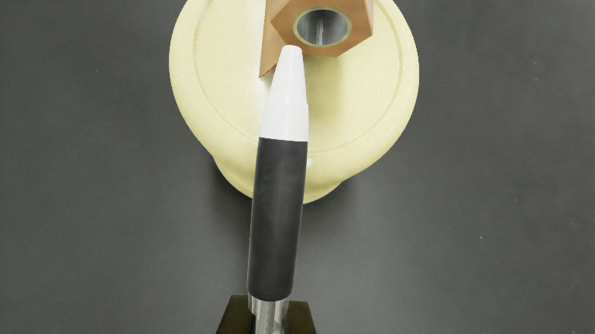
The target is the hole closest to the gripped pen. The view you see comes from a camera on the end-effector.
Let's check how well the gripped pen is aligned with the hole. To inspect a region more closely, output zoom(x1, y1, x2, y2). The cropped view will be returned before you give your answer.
zoom(170, 0, 480, 310)
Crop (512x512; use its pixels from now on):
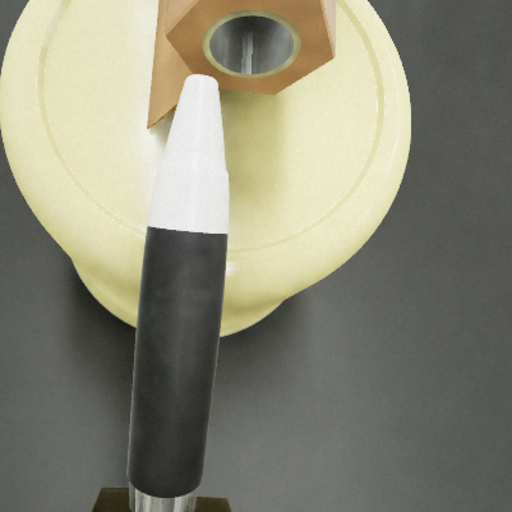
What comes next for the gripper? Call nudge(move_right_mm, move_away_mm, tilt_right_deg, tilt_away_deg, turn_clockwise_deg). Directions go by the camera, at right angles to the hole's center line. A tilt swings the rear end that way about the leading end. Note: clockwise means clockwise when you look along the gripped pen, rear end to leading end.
nudge(6.1, 2.7, 2, -18, 0)
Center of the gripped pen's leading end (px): [201, 79]
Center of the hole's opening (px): [251, 47]
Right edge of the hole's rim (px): [293, 50]
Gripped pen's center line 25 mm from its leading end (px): [183, 277]
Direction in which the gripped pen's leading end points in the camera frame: [0.10, -0.99, -0.14]
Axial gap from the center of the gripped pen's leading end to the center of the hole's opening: 7 mm
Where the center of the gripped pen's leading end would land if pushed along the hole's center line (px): [205, 30]
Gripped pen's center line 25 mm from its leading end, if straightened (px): [187, 277]
